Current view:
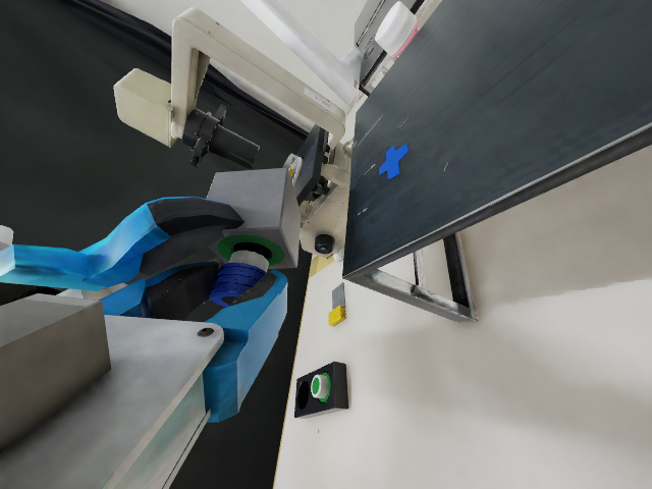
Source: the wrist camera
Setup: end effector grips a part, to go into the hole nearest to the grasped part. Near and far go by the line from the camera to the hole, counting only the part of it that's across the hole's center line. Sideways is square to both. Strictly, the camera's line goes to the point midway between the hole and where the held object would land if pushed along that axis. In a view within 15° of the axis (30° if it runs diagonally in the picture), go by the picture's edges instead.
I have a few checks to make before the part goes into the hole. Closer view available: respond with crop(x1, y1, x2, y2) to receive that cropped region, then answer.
crop(190, 200, 300, 310)
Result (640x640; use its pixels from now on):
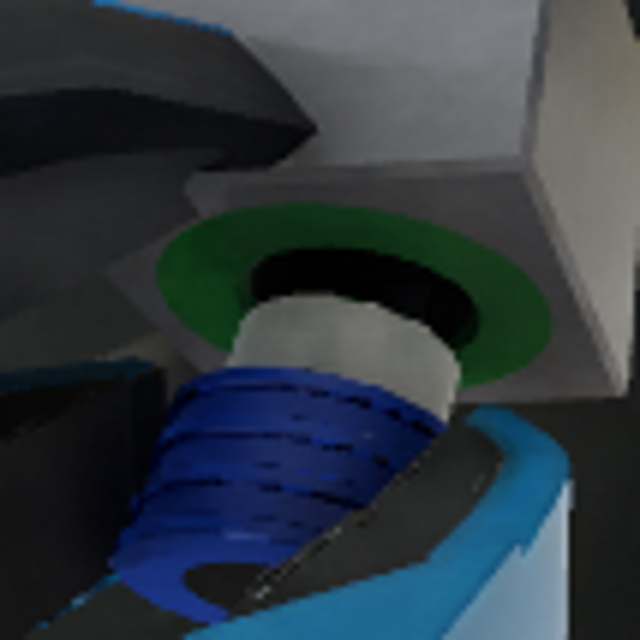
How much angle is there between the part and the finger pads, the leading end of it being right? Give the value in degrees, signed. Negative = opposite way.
-0.9
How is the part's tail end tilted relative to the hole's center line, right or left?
left
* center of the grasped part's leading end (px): [353, 348]
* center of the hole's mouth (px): [359, 308]
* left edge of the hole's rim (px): [239, 290]
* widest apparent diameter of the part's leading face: 222 px
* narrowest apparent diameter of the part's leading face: 98 px
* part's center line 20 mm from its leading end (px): [315, 468]
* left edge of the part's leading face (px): [243, 322]
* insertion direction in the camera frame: [-0.02, -0.85, 0.53]
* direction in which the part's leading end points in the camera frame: [0.08, -0.82, 0.57]
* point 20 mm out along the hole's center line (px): [338, 427]
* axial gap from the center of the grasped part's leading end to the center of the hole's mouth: 7.1 mm
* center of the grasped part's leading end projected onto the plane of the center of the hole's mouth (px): [360, 308]
